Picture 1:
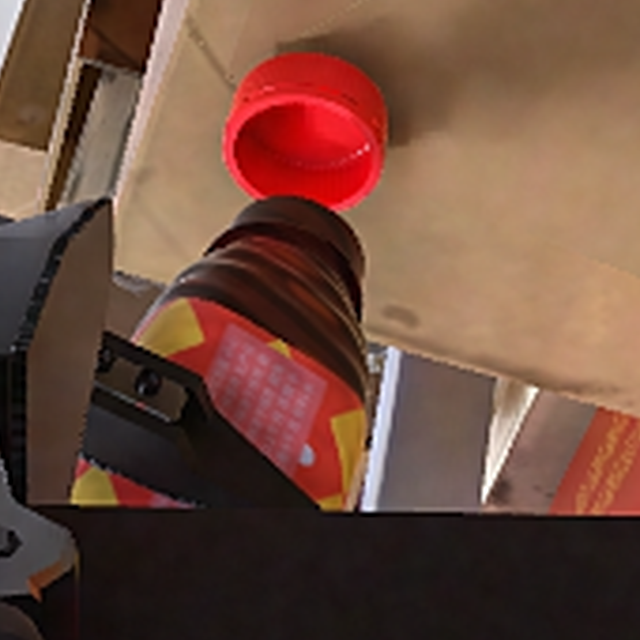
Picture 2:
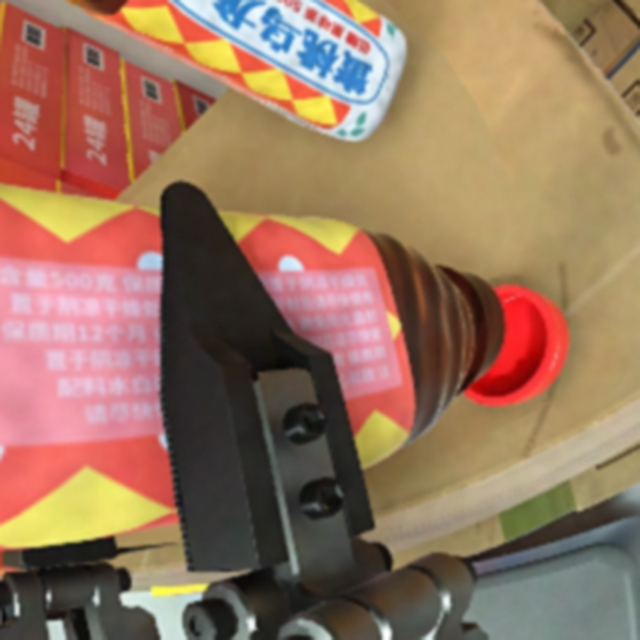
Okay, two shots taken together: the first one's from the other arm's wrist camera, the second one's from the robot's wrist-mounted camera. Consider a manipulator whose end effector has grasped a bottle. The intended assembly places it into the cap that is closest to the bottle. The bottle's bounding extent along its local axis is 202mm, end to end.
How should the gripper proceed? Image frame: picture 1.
Tilt the bottle's tail end 8° right and 9° farther from the camera, pivoting on its leading end. Move the bottle 2.5 mm left and 1.5 mm closer to the camera. Then push it straight in.
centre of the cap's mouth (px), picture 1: (302, 156)
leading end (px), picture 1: (295, 256)
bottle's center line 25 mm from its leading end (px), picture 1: (269, 320)
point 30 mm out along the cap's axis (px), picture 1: (286, 244)
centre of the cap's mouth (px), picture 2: (499, 345)
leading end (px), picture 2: (454, 328)
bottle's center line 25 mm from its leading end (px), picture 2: (405, 340)
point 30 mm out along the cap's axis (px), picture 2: (457, 339)
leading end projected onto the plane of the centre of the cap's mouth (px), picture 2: (499, 336)
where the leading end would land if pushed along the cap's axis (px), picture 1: (311, 162)
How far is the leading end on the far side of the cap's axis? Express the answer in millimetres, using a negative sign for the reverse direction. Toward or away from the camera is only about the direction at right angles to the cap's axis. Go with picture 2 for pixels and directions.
0.7
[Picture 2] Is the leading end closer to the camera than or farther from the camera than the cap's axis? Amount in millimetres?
0.7 mm farther
